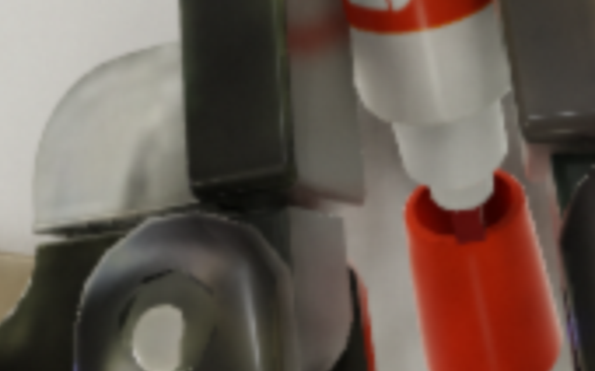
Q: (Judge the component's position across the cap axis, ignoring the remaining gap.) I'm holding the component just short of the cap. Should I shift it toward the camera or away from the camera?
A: I should shift it away from the camera.
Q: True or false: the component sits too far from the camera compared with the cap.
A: False
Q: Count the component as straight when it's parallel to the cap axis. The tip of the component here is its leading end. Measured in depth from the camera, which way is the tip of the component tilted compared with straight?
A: Away from the camera
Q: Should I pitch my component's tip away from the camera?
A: No.
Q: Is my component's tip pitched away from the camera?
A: Yes.
